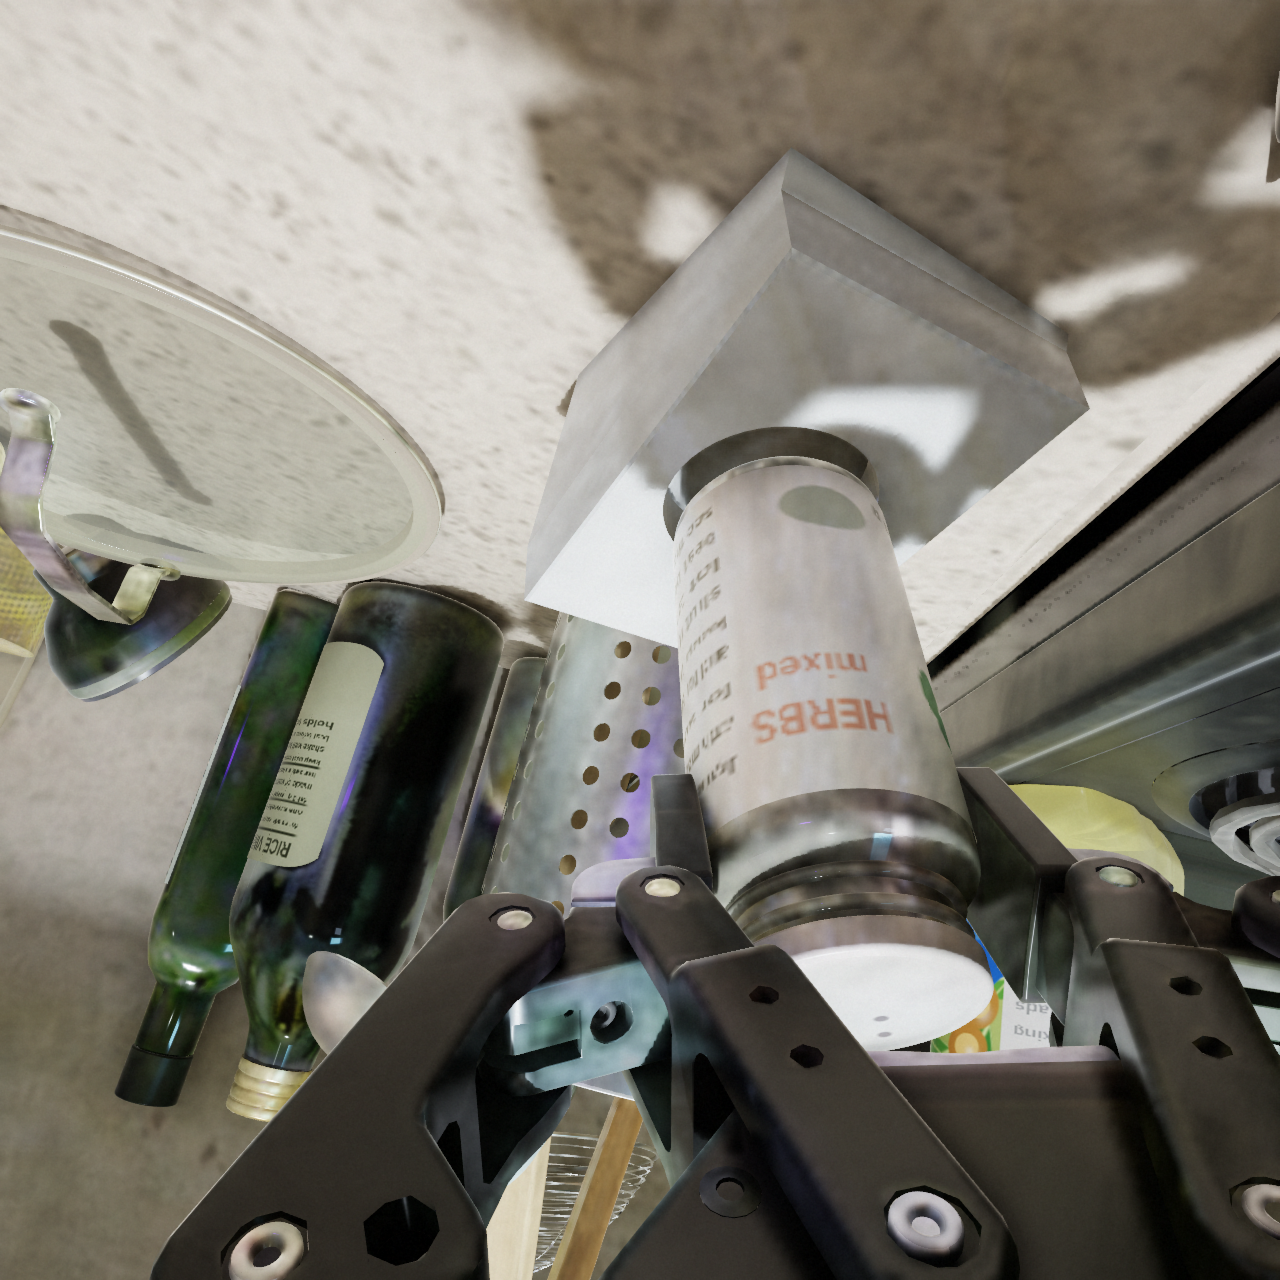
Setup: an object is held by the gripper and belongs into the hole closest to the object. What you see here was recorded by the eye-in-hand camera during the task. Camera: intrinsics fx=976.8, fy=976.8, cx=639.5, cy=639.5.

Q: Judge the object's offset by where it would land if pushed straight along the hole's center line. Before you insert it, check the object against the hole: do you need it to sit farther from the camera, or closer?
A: Closer
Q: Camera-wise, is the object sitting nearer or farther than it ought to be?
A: farther
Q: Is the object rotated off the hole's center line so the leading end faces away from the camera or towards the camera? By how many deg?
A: away, 7°
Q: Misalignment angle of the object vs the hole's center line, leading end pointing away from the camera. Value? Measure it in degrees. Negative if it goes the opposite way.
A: 7
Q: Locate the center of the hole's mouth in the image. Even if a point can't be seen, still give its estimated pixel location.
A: [770, 507]
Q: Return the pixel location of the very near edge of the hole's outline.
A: [759, 428]
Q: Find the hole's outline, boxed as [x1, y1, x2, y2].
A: [663, 426, 879, 575]
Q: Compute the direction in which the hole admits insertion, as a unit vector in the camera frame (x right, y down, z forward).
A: [-0.02, -0.82, 0.58]
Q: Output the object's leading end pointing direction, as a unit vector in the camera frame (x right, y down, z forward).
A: [-0.02, -0.74, 0.67]
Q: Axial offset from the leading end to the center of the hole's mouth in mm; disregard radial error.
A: 4 mm
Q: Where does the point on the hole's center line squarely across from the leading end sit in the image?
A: [771, 521]
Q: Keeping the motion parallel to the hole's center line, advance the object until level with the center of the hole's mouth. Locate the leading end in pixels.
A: [774, 518]
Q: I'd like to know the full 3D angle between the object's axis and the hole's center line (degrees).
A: 7°
